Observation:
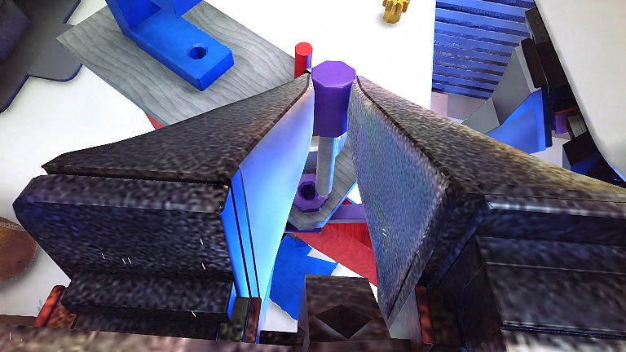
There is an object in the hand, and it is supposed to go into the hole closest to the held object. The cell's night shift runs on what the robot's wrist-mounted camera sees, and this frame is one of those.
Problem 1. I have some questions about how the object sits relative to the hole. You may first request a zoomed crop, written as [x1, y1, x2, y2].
[280, 130, 380, 230]
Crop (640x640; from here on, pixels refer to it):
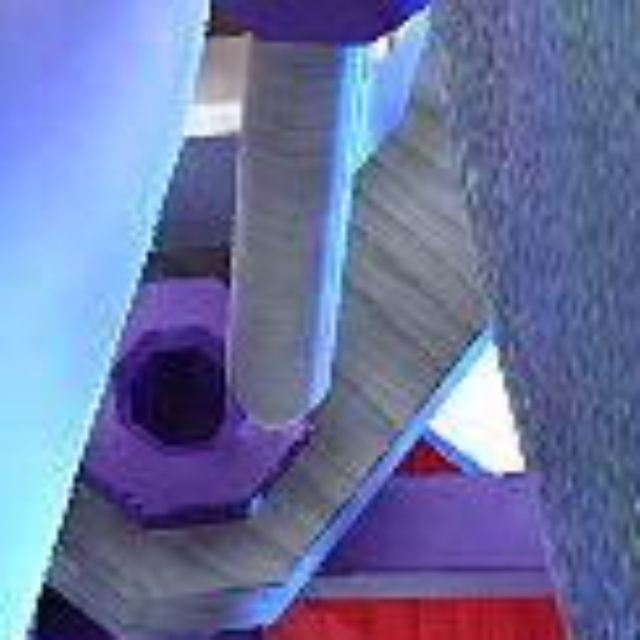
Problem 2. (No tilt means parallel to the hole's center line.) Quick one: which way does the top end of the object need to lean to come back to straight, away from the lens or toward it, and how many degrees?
Toward the lens, 13°
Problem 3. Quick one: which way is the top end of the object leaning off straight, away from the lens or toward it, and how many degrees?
Away from the lens, 13°
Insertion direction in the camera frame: [-0.06, 0.42, 0.91]
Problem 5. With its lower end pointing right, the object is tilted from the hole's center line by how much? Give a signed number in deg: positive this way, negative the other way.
4
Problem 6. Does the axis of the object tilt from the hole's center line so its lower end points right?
Yes
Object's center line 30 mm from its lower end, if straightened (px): (320, 209)
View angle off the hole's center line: 23°
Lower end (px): (274, 406)
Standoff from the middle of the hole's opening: 6.9 mm
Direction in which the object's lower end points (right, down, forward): [-0.03, 0.62, 0.78]
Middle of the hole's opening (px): (182, 390)
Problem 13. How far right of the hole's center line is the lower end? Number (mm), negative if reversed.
6.6
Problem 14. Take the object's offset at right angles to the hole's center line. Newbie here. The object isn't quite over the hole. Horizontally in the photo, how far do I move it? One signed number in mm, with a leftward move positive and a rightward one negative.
+6.6 mm
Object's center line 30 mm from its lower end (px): (301, 107)
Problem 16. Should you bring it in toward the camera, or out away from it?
Out away from it
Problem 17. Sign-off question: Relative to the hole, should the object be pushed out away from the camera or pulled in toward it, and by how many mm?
Out away from the camera, 2.8 mm
